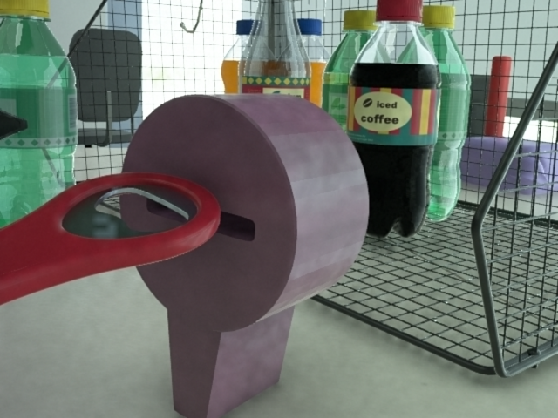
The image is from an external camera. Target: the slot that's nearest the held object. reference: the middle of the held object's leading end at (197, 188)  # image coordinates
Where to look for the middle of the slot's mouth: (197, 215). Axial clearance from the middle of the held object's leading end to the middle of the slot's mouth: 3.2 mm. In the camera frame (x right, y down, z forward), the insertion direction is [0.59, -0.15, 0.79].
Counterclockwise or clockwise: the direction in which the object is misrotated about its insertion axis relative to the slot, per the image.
clockwise
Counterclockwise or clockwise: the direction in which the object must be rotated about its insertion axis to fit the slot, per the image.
counterclockwise
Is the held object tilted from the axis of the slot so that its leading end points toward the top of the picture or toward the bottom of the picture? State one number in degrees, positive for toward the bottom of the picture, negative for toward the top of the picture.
-9
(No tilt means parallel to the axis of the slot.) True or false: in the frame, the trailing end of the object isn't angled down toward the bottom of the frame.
False
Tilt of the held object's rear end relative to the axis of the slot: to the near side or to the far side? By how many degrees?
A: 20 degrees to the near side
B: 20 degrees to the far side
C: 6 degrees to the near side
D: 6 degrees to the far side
D
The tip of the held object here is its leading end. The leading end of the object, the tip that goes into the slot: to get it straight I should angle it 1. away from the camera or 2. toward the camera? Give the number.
1
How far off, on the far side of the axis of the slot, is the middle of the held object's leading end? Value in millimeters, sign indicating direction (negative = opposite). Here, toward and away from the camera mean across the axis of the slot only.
-5.4
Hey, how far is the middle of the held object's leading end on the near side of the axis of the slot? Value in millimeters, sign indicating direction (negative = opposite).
5.4
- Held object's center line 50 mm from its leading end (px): (58, 244)
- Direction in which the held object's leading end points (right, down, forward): [0.63, -0.31, 0.71]
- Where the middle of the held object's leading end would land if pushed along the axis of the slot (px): (204, 187)
